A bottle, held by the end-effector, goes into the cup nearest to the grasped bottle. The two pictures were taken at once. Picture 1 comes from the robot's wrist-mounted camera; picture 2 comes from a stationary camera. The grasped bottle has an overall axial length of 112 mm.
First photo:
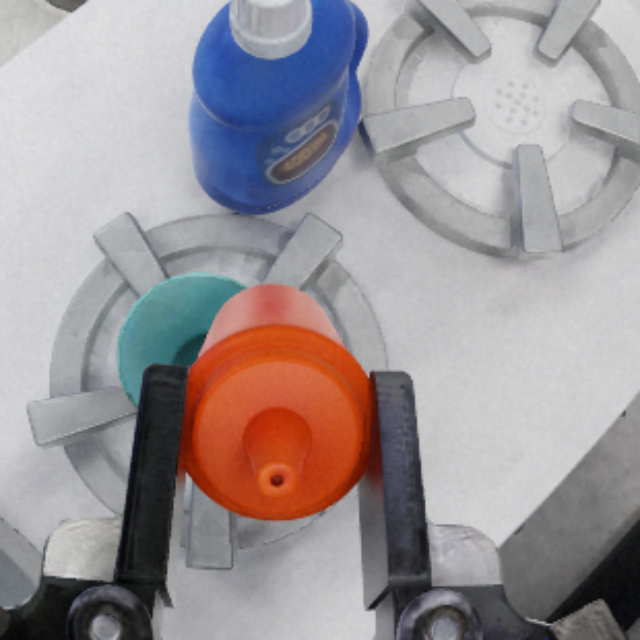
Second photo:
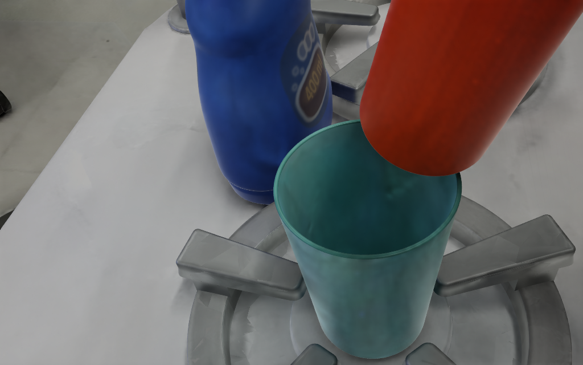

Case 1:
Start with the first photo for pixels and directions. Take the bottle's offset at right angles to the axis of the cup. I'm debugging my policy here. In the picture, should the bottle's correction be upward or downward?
Downward
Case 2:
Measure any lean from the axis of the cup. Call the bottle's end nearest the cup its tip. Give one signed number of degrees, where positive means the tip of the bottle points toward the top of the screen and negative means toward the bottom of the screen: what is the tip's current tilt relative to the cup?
17.9
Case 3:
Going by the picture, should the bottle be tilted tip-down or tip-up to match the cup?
tip-down
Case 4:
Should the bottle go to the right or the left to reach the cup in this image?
The left
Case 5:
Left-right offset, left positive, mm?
-21.1 mm
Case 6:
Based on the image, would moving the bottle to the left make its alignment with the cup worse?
No
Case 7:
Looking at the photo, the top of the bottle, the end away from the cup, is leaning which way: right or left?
right
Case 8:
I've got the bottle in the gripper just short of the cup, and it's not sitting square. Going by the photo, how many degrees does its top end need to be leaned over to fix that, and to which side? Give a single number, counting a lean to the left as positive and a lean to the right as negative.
1.6°
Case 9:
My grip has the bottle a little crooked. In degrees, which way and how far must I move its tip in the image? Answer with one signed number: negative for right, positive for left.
-1.6°
